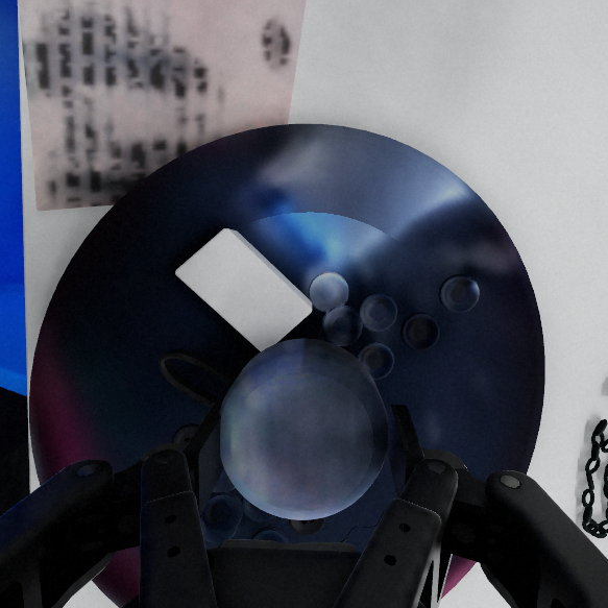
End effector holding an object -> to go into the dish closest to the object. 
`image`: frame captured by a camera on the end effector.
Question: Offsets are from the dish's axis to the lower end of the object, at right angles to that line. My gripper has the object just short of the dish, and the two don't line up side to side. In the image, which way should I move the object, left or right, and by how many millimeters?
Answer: Left, 2.2 mm
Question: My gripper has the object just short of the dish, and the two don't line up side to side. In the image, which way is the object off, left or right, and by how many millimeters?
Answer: Right, 2.2 mm
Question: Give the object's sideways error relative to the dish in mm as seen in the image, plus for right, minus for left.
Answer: +2.2 mm
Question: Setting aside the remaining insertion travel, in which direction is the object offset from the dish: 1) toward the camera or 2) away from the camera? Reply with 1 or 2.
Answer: 1
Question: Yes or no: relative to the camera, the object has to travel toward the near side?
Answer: No
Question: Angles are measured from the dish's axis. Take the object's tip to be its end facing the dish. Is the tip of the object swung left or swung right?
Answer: It's swung right.
